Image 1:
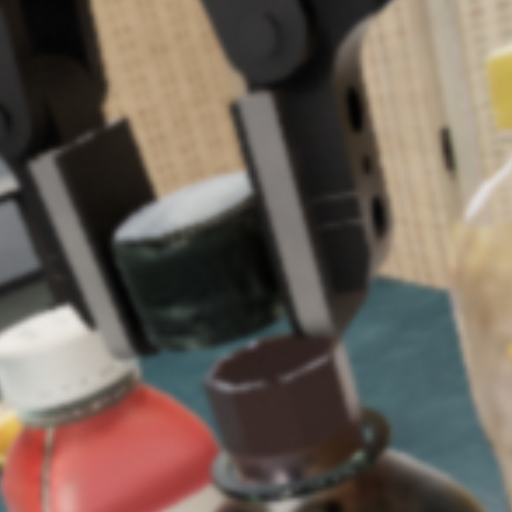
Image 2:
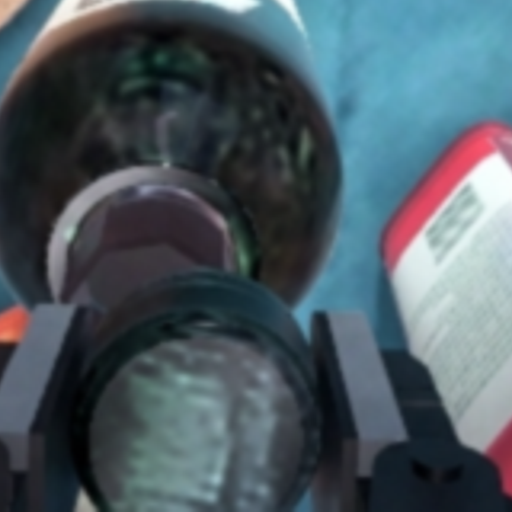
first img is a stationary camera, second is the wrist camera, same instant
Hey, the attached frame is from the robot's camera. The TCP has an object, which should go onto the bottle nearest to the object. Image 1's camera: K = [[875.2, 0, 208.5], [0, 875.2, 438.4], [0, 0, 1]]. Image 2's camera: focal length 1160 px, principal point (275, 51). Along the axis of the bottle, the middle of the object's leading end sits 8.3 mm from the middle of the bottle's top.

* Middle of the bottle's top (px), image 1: (271, 358)
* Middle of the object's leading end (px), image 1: (230, 308)
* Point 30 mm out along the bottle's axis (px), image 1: (218, 178)
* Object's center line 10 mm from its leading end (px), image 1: (209, 254)
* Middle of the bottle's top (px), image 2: (147, 316)
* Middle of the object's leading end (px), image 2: (199, 376)
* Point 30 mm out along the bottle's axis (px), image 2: (132, 438)
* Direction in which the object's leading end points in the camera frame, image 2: [-0.05, -0.10, 0.99]
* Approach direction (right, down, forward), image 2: [-0.05, -0.22, 0.97]
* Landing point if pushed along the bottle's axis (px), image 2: (199, 346)
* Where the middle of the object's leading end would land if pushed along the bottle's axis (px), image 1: (244, 352)
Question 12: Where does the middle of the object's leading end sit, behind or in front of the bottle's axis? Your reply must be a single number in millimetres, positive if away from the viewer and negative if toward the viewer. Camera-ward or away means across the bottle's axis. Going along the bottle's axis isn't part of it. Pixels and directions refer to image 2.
4
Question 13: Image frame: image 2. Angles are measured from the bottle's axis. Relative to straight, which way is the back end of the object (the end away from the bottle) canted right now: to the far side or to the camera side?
Camera side
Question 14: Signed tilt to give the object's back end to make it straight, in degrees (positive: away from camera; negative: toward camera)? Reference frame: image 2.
+7°
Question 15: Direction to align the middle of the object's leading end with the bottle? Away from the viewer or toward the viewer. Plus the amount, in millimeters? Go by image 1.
7 mm toward
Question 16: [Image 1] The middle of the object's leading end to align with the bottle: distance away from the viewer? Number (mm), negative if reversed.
-7
